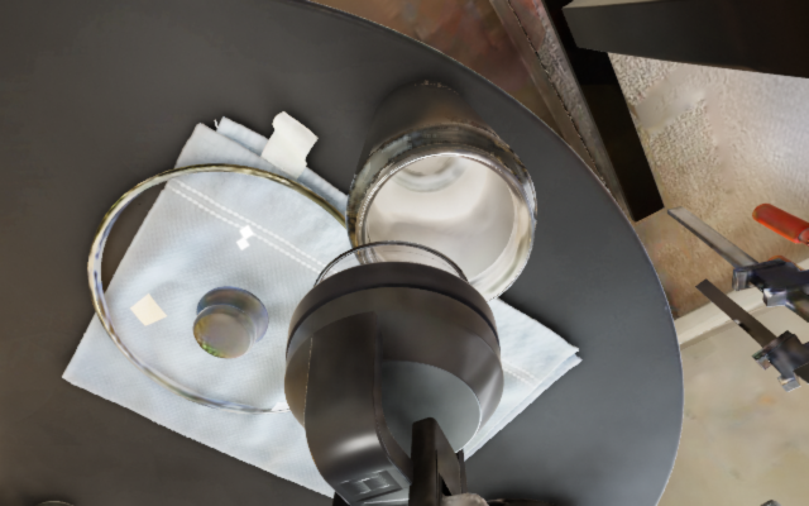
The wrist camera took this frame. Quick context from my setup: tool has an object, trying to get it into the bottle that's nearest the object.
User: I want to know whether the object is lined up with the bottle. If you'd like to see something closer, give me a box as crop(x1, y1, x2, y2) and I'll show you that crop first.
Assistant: crop(130, 6, 630, 506)
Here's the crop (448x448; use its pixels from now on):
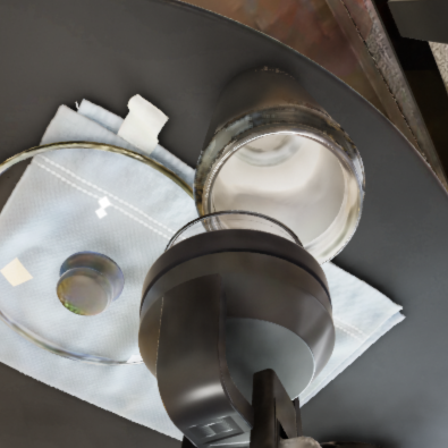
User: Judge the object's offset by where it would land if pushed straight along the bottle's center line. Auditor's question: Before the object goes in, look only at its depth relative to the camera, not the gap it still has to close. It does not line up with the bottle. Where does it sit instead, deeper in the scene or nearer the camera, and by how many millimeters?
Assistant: Deeper in the scene, 25.2 mm
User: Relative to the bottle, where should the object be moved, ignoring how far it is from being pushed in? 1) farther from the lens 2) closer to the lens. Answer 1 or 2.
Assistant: 2
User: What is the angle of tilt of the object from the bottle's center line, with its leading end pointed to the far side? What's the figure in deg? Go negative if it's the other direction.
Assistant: -9
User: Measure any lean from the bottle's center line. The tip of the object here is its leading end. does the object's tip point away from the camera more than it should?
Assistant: no
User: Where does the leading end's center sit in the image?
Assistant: (234, 268)
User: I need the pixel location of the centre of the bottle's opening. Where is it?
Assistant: (282, 208)
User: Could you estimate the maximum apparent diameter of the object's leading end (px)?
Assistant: 144 px
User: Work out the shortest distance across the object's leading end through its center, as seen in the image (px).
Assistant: 108 px
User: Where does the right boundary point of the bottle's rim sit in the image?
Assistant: (359, 202)
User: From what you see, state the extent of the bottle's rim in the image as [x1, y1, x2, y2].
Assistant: [206, 133, 358, 272]
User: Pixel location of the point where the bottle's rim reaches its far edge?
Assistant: (285, 272)
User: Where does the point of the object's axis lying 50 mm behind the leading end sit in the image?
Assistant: (237, 358)
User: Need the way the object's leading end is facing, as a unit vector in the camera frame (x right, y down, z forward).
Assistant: [-0.04, -0.57, 0.82]
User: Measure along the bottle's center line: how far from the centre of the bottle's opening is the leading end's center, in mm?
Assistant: 8.0 mm
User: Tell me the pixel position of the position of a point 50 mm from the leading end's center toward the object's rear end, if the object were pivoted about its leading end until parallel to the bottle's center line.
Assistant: (232, 343)
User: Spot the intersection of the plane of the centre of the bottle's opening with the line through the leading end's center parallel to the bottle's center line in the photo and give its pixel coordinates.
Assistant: (235, 259)
